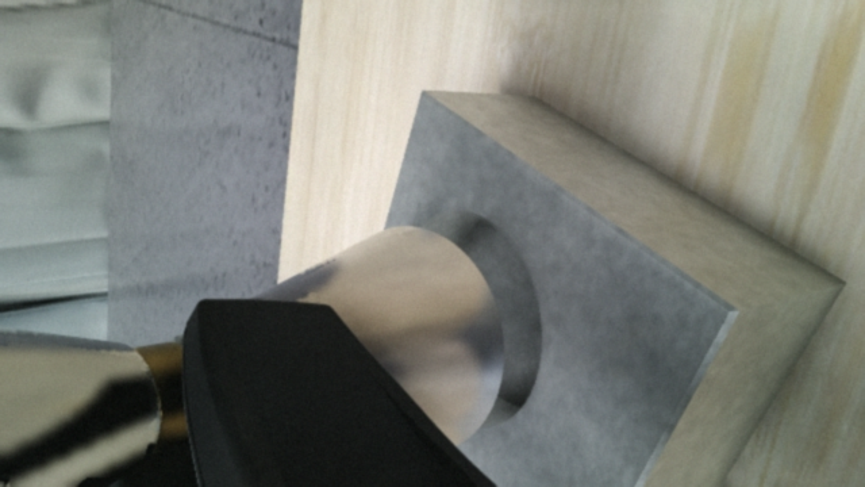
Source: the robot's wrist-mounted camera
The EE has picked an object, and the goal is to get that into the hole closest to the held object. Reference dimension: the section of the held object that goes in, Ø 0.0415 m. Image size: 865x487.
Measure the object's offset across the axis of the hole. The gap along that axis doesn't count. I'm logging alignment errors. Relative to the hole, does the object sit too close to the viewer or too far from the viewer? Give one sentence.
It sits too close to the viewer.

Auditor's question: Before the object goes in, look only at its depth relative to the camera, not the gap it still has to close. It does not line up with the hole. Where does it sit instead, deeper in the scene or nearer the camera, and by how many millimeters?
Nearer the camera, 2.6 mm

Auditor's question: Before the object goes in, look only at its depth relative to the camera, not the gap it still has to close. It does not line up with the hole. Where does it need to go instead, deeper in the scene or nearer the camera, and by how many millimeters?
Deeper in the scene, 2.6 mm

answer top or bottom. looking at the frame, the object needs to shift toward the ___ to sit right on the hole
top

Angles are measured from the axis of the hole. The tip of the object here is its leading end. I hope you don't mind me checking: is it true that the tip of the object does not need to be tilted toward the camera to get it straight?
No

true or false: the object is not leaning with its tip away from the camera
false

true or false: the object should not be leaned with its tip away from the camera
true
